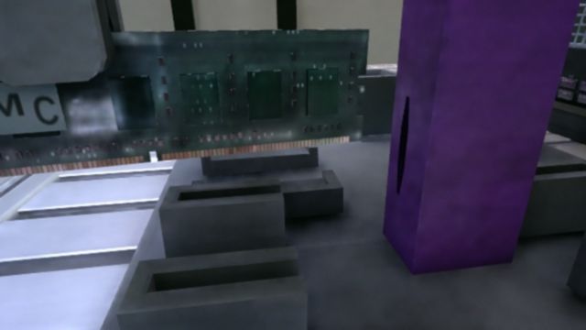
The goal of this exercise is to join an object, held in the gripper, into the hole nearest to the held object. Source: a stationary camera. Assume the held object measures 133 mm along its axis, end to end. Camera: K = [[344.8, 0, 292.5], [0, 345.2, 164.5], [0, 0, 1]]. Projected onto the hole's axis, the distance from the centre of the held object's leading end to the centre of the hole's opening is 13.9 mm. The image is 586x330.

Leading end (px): (364, 87)
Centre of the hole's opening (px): (402, 147)
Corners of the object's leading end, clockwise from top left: (367, 28), (369, 28), (361, 140), (359, 139)
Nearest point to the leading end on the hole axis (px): (357, 151)
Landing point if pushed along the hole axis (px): (413, 85)

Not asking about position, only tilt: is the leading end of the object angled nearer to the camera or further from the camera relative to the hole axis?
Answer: Further

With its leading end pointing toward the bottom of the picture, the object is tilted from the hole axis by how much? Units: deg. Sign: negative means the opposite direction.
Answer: -1

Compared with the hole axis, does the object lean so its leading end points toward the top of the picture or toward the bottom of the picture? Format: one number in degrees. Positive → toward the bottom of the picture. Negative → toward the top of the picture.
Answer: -1

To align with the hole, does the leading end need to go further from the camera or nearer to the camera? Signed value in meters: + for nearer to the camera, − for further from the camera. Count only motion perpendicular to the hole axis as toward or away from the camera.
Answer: -0.0076

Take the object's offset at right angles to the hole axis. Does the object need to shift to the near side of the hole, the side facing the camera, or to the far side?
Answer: far
